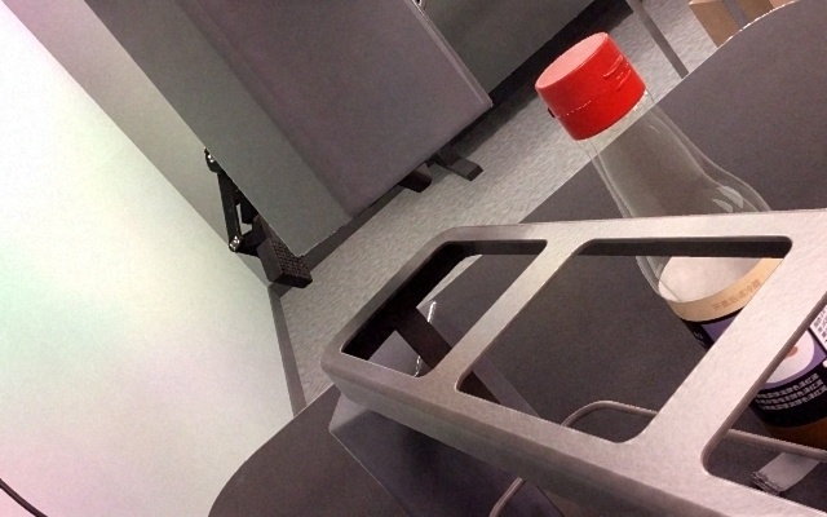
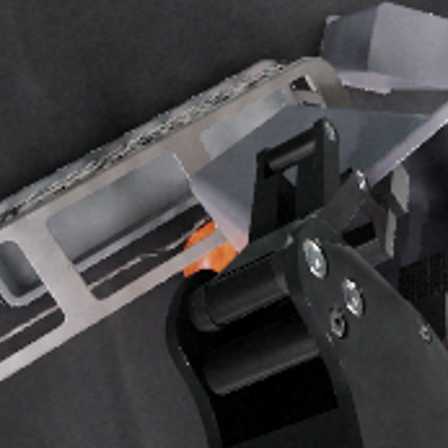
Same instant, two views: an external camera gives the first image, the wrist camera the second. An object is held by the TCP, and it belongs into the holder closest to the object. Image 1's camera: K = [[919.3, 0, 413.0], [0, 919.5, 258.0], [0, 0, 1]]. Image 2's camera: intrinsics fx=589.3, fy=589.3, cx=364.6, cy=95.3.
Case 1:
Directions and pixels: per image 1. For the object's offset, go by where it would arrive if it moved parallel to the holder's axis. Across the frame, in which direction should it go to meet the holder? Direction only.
left

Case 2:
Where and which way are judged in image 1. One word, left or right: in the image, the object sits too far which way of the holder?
right

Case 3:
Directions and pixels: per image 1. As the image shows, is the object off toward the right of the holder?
Yes

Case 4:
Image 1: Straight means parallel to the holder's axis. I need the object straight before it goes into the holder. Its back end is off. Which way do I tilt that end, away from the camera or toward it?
Toward the camera.

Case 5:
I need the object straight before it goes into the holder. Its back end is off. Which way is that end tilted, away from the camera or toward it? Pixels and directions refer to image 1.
Away from the camera.

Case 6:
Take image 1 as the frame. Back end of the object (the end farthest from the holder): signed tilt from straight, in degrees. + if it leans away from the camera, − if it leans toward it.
11°

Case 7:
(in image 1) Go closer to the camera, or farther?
Farther.

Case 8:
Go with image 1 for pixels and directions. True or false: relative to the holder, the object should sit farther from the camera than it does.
True

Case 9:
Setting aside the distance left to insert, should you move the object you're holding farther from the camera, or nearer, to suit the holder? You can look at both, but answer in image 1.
Farther
